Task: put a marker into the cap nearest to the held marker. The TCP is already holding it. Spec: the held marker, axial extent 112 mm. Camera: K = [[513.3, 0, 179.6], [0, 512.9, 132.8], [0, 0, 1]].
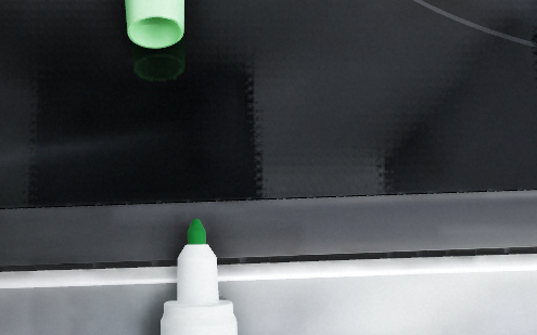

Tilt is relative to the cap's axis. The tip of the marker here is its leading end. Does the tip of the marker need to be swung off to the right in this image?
No.

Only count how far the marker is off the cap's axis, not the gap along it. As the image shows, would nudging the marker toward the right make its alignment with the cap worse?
Yes

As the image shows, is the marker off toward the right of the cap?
Yes

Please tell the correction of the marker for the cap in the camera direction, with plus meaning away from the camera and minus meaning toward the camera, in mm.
-1.6 mm

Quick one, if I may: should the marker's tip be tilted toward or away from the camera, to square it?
Away

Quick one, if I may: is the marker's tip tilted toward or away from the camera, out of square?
Toward

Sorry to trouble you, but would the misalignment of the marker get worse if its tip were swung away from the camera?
No
